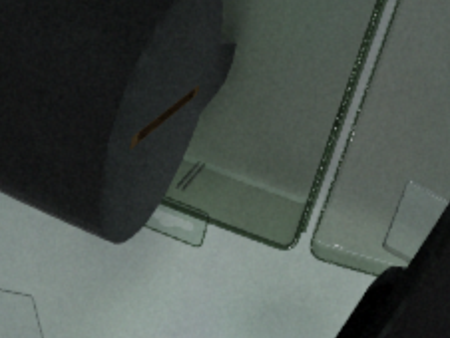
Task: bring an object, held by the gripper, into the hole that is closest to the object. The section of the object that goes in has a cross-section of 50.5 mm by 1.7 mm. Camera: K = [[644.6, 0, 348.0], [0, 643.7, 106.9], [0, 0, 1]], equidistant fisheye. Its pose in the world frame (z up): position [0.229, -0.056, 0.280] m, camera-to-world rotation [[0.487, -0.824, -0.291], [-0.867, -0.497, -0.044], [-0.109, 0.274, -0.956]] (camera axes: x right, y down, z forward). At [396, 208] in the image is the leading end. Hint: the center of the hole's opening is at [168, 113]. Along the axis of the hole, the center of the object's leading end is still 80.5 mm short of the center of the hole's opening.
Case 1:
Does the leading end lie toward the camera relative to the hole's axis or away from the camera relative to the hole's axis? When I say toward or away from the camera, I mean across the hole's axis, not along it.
toward

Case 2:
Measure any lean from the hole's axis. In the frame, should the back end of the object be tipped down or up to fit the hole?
up

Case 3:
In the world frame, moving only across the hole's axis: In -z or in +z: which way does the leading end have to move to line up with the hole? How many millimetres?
30.9 mm -z

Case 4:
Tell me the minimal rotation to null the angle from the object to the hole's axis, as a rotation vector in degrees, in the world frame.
[6, 1, 9]

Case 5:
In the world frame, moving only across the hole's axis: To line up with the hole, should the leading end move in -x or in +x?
-x

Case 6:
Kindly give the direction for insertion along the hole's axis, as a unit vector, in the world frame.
[-0.19, 0.98, 0.00]

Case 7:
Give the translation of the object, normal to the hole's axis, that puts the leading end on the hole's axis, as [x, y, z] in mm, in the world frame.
[-9.3, -1.7, -30.9]

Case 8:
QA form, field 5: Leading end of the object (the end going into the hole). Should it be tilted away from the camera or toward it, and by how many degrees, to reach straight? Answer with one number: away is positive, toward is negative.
-3°

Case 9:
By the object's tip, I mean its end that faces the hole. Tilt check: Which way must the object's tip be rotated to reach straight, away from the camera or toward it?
The tip must be rotated 3° toward the camera.

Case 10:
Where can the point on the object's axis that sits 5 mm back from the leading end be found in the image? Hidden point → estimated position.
[411, 217]

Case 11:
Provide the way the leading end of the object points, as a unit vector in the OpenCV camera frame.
[-0.87, -0.49, 0.07]

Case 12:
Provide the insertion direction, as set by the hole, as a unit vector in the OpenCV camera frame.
[-0.94, -0.34, 0.01]

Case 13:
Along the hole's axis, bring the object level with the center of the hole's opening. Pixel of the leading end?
[137, 114]
